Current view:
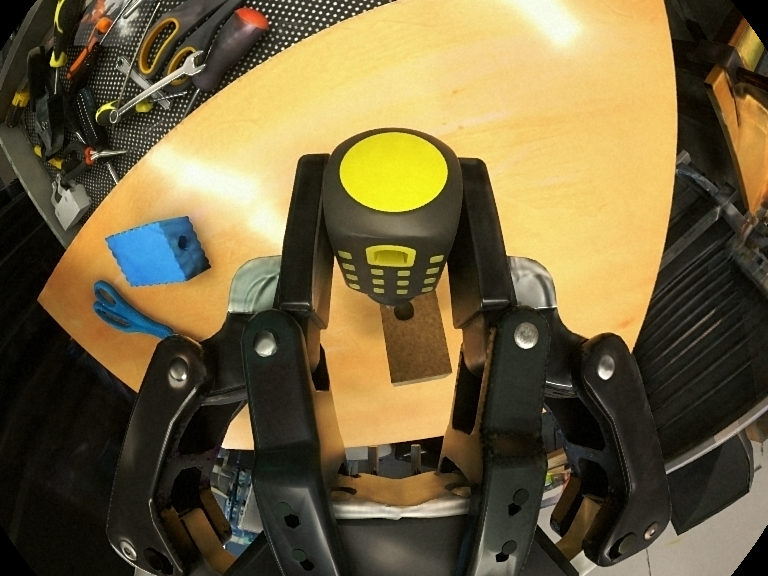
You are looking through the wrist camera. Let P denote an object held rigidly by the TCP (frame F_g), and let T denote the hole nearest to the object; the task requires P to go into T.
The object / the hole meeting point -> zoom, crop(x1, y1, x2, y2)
crop(330, 260, 430, 360)
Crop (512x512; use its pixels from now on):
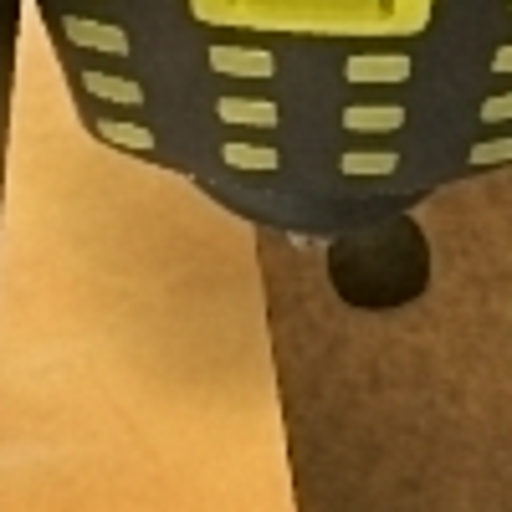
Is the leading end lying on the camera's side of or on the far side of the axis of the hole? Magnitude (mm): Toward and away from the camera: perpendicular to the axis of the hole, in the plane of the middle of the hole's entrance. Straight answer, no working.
5.2 mm to the camera's side
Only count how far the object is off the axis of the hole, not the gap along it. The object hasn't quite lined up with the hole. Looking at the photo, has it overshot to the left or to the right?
It has overshot to the left.
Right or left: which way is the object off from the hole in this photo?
It's off to the left.
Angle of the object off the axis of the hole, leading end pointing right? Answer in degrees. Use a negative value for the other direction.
-3.4
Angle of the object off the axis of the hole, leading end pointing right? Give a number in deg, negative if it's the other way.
-3.4
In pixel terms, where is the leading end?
[313, 236]
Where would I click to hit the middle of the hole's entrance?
[379, 259]
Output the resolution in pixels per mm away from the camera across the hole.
8.6
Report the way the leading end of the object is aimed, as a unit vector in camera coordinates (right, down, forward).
[0.01, 0.33, 0.94]
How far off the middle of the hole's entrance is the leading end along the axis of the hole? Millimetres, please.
26.7 mm
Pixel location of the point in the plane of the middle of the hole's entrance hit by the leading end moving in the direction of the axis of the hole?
[325, 310]
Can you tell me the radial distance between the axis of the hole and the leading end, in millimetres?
8.3
